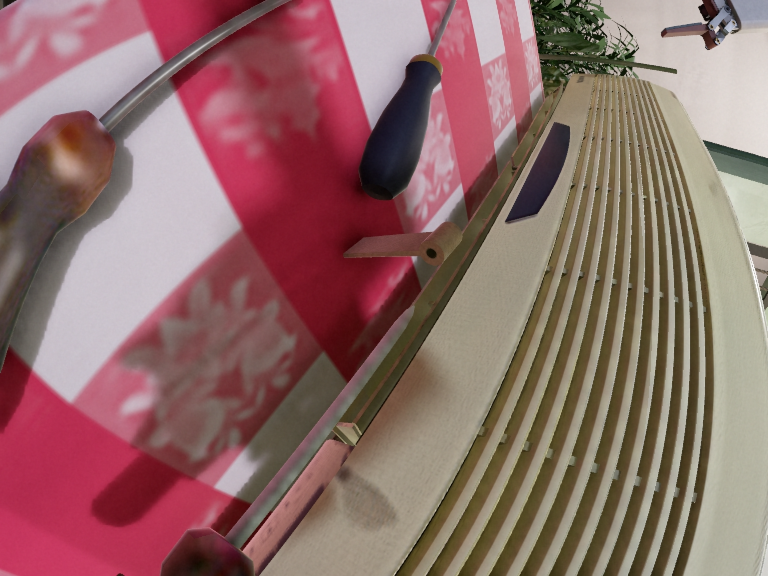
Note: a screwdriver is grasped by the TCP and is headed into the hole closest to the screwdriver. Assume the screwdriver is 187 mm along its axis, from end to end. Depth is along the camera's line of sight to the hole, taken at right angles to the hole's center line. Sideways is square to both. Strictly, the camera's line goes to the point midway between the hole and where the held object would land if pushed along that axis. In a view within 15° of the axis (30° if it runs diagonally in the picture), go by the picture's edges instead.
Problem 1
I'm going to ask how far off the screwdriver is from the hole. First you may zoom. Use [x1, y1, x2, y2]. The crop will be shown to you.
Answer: [350, 210, 490, 350]
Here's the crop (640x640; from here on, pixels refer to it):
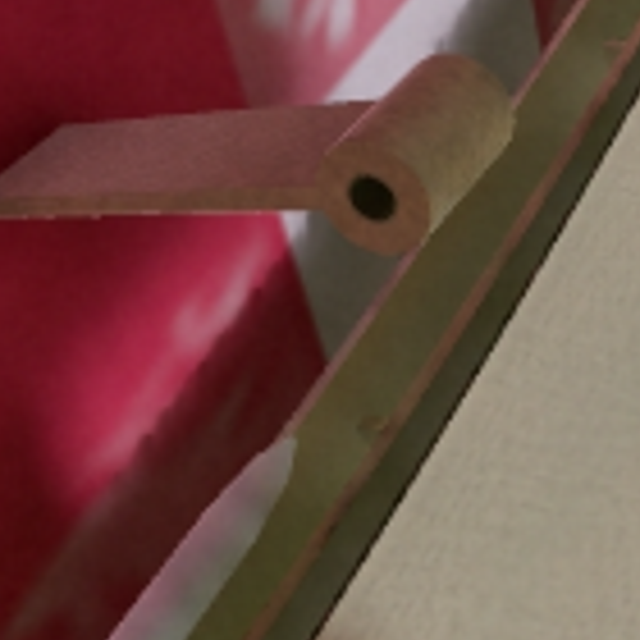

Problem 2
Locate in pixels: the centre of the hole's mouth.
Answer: (372, 198)

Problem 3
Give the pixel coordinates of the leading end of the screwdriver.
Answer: (292, 439)

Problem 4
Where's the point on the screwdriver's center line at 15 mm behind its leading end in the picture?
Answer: (214, 548)

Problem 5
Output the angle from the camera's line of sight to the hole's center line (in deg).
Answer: 43

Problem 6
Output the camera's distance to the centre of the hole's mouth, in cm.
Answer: 15.5 cm

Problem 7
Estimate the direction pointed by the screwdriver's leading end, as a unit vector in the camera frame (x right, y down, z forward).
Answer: [0.47, -0.53, 0.70]

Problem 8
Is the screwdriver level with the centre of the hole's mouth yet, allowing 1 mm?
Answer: No

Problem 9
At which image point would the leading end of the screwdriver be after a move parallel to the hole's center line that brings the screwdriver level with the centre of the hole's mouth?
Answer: (438, 268)

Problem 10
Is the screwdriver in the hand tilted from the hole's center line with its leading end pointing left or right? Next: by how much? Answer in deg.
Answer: 3 degrees left

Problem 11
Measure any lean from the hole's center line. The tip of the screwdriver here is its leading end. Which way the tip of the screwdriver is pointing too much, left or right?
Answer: It points too much to the left.

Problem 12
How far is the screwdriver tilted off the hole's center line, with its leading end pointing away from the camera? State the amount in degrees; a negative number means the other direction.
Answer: 6
